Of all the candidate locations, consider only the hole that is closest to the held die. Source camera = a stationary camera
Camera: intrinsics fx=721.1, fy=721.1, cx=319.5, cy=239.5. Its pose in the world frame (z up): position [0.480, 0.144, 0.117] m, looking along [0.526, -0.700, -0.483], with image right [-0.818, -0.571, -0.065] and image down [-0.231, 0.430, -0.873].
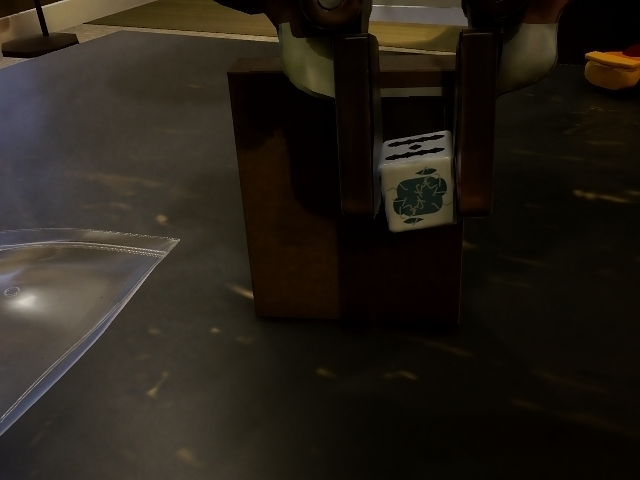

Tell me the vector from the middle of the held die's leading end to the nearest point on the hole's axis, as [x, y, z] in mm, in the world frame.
[3.4, 1.7, 4.3]

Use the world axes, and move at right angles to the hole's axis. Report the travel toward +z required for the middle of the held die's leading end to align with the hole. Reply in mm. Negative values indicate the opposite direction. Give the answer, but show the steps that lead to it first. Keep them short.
Move to the right ≈ -4.1 mm, along [-0.89, -0.45, -0.08]
Move away from the viewer ≈ -4.0 mm, along [0.07, 0.03, -1.00]
z: -4.1 × -0.08 + -4.0 × -1.0 = 4.3 mm
So: 4.3

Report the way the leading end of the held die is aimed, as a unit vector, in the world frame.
[0.46, -0.89, 0.00]

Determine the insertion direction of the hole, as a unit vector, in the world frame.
[0.45, -0.89, 0.00]

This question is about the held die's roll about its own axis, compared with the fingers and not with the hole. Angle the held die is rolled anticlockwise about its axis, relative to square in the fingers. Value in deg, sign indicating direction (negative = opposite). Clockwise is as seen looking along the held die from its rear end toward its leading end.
8

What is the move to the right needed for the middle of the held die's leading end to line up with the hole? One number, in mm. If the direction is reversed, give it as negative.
-4.1

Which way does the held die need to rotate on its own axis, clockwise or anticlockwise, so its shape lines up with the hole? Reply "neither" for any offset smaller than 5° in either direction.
clockwise

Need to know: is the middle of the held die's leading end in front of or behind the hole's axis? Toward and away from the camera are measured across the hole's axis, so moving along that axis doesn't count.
behind

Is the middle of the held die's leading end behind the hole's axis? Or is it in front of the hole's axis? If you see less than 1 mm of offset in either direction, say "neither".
behind

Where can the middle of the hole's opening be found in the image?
(406, 133)

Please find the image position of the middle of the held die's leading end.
(421, 166)

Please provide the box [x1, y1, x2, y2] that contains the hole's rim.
[367, 95, 445, 169]

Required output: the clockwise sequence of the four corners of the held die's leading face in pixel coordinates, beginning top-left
(381, 138), (451, 127), (460, 194), (393, 203)

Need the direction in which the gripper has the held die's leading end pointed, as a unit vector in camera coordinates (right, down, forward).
[0.14, -0.48, 0.86]

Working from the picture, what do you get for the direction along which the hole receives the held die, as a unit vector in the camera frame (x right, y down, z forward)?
[0.14, -0.49, 0.86]

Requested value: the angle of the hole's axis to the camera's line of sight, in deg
21

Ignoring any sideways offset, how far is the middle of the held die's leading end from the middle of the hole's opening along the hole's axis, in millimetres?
9.9 mm

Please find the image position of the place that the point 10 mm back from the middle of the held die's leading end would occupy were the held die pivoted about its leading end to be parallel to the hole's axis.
(420, 185)

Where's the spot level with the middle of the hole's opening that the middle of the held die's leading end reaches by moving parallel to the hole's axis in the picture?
(422, 150)

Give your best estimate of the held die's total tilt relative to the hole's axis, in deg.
0
